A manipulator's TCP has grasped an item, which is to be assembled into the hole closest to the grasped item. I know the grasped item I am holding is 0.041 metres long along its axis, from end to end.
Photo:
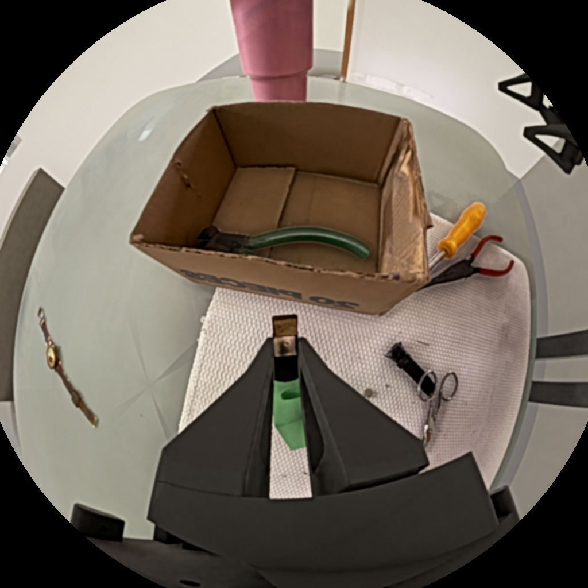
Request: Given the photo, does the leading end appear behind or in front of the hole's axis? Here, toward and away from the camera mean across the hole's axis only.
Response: behind
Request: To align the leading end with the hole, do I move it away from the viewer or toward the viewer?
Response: toward
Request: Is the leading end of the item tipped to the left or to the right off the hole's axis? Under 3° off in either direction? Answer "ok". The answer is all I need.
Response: left
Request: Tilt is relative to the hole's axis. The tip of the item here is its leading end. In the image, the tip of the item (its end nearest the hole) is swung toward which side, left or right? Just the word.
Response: left
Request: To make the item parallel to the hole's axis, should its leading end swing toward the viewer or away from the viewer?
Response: toward
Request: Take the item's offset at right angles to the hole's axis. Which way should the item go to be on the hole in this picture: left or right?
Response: right
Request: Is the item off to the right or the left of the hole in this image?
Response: The left
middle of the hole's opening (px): (300, 391)
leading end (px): (287, 380)
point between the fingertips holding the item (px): (286, 346)
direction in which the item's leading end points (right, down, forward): [0.01, 0.92, 0.39]
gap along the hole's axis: 6 mm
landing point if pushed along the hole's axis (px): (290, 387)
